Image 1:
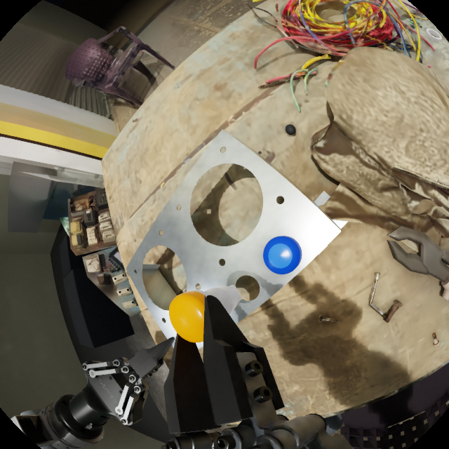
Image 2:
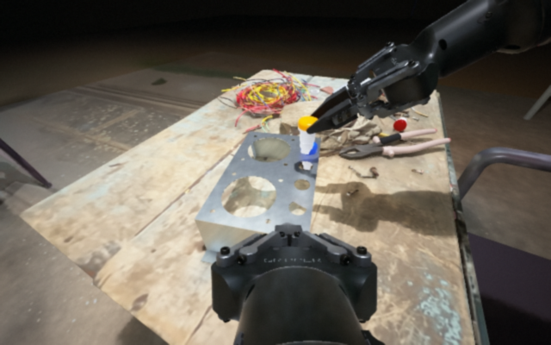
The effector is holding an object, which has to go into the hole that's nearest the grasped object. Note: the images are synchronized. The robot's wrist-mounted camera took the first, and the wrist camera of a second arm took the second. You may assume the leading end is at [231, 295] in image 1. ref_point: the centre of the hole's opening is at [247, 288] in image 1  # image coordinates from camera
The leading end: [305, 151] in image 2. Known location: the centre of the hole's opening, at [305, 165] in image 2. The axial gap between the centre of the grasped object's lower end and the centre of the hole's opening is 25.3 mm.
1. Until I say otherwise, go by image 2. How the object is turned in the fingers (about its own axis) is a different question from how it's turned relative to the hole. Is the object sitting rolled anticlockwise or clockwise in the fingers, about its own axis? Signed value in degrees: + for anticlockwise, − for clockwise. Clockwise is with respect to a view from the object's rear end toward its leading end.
-14
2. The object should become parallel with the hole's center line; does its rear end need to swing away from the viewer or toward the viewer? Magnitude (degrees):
0°
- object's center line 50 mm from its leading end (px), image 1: [185, 321]
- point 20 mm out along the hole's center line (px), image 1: [236, 294]
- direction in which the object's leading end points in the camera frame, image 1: [0.48, 0.03, 0.88]
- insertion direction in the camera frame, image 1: [0.49, 0.04, 0.87]
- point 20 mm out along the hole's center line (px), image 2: [306, 154]
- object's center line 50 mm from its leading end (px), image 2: [309, 119]
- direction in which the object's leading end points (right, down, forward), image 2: [0.02, 0.74, 0.67]
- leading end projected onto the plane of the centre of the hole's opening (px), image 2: [304, 165]
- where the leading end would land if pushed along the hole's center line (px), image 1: [246, 286]
